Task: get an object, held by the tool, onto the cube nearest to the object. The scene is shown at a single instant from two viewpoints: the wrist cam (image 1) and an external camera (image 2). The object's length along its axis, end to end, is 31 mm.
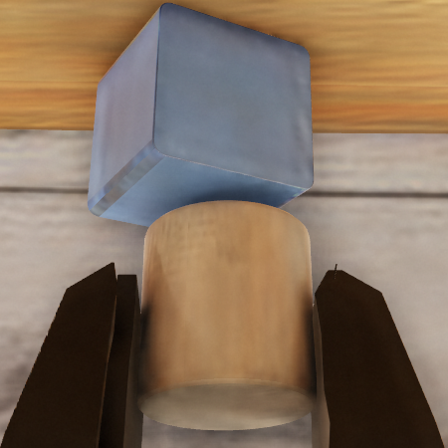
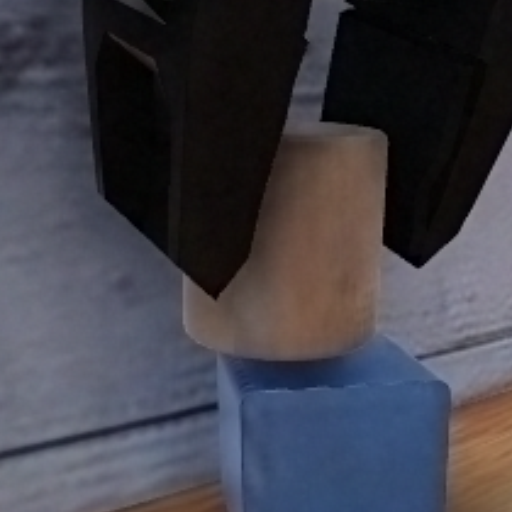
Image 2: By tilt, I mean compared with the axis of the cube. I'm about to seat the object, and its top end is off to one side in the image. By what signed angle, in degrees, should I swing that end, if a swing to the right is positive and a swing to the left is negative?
-2°
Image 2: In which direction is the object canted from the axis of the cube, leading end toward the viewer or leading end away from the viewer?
Away
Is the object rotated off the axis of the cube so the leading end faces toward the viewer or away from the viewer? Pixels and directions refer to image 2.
Away
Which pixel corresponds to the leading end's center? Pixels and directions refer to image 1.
(227, 235)
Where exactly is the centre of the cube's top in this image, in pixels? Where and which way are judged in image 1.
(197, 203)
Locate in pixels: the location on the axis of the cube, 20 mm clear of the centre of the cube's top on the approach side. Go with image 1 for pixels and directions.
(193, 315)
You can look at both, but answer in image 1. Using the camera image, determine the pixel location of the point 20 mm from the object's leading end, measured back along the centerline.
(227, 345)
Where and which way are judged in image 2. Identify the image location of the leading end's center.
(279, 331)
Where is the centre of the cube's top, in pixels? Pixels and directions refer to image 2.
(325, 358)
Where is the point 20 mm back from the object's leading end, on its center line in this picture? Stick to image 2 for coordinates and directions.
(284, 199)
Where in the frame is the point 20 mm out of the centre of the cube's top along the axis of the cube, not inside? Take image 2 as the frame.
(325, 226)
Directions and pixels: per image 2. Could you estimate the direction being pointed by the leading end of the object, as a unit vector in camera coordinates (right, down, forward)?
[-0.05, 0.96, 0.28]
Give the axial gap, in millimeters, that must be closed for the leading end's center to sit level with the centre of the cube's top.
4.3 mm
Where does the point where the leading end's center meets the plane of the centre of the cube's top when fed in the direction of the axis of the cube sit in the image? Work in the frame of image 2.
(279, 358)
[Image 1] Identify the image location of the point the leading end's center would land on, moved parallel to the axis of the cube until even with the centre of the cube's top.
(227, 213)
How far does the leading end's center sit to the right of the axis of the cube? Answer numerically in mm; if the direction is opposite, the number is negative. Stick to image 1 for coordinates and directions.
5.4
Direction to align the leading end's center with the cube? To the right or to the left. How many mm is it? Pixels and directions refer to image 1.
5.4 mm left
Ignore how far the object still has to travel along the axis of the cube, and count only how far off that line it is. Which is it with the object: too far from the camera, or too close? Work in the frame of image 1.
Too far from the camera, 4.2 mm.
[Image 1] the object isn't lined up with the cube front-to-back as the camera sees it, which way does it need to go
forward, toward the camera
